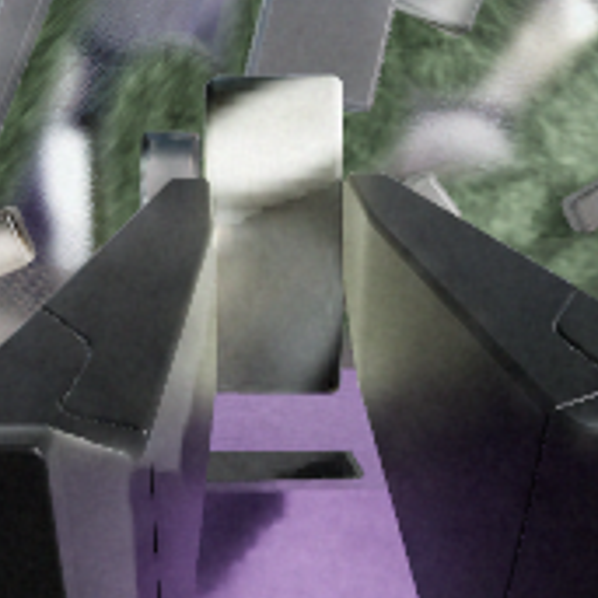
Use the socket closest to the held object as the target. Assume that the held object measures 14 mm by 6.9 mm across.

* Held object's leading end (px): (275, 387)
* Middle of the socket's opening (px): (274, 465)
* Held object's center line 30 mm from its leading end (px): (274, 106)
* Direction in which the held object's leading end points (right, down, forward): [0.02, 0.99, 0.11]
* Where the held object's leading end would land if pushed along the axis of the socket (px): (273, 469)
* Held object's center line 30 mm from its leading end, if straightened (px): (280, 106)
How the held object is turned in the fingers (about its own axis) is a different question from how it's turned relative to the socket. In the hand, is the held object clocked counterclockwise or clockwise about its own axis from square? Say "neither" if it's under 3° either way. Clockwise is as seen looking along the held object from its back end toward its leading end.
Clockwise
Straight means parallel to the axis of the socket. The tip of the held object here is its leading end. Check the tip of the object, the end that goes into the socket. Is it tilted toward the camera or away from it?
Away from it
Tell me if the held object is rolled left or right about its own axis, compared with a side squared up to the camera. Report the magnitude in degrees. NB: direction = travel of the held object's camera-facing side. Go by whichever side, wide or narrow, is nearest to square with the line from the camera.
Left, 2°
